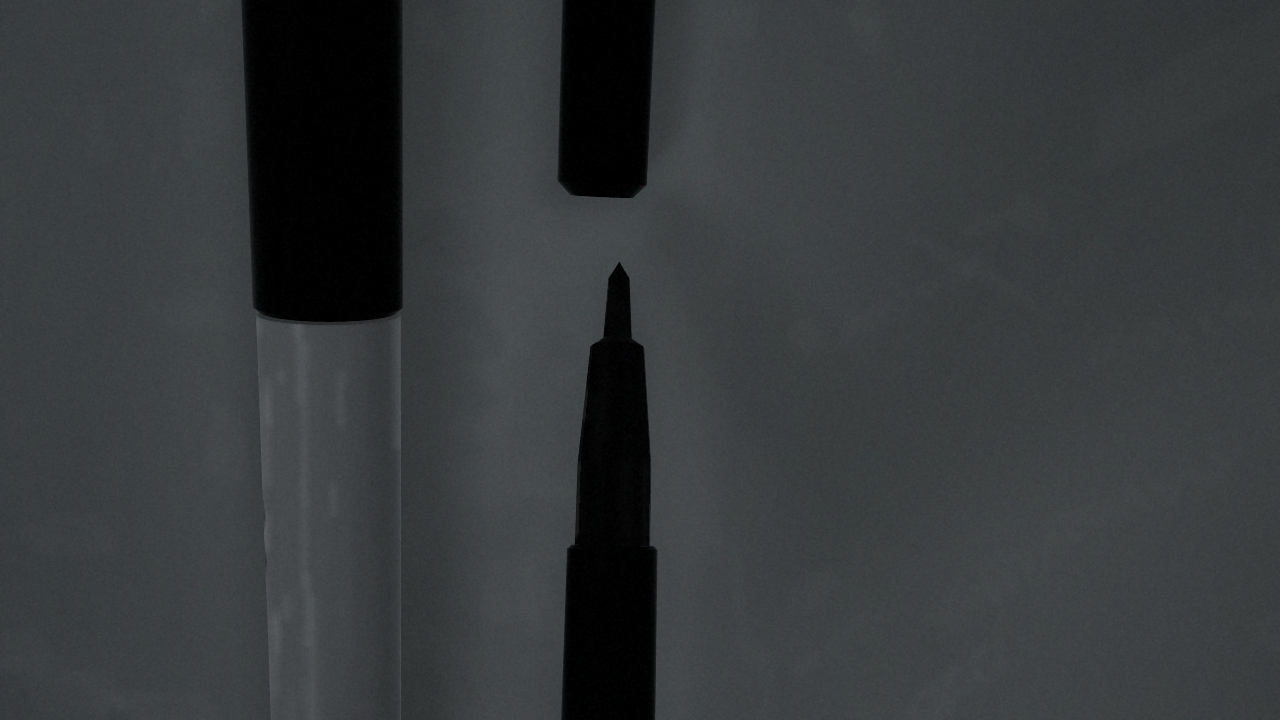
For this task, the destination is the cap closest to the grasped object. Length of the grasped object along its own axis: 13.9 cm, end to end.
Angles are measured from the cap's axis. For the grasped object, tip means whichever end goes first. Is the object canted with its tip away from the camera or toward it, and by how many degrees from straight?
Tip away from the camera, 24°
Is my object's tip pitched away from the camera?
Yes.
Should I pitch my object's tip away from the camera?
No.
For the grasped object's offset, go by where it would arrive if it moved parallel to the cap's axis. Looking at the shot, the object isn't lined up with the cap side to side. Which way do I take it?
Left
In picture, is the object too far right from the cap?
Yes
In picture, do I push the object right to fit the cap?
No
